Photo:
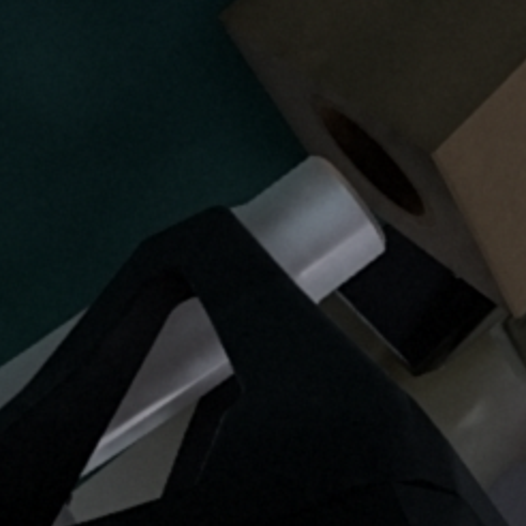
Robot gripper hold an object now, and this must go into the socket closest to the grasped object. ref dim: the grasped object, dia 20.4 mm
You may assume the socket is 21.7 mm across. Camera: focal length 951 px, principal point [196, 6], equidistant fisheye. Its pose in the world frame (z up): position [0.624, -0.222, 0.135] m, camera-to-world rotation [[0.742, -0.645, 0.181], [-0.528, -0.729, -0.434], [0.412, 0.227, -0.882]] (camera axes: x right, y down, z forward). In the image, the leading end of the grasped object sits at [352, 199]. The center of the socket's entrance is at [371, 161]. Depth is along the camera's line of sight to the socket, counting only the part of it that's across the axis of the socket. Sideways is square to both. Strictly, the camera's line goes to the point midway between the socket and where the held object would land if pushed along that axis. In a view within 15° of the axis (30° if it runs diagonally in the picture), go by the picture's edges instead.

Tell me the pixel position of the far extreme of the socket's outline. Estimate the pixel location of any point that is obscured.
[360, 172]
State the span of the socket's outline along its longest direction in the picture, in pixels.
150 px
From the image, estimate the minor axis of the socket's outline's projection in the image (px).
32 px
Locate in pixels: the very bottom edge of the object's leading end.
[388, 247]
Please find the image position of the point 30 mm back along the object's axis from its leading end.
[189, 320]
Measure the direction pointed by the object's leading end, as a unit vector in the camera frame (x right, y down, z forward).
[0.81, -0.57, 0.13]
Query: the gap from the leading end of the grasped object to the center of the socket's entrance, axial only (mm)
4.7 mm
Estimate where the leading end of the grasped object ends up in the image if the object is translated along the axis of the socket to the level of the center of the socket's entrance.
[374, 178]
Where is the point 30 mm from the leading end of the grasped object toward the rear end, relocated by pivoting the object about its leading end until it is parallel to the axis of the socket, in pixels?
[201, 335]
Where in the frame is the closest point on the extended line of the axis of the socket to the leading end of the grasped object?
[348, 183]
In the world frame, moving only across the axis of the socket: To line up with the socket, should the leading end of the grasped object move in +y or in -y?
+y
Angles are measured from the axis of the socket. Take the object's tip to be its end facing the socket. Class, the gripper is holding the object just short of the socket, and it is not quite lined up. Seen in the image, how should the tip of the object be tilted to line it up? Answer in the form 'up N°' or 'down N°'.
up 6°
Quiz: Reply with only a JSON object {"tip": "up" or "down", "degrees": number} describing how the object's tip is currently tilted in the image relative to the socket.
{"tip": "down", "degrees": 6}
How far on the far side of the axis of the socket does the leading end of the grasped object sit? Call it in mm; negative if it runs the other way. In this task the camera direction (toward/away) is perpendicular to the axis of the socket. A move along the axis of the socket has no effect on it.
6.7
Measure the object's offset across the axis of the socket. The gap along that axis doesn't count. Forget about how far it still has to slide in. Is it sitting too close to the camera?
No
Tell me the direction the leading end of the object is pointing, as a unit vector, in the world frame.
[0.99, -0.06, 0.09]
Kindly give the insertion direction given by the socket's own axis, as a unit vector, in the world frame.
[1.00, -0.01, 0.00]
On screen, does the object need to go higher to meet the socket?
Yes
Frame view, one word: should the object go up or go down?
up
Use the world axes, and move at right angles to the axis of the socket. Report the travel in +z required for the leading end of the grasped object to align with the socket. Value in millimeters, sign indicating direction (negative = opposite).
3.7
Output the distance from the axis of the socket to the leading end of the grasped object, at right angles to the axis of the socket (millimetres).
7.0 mm
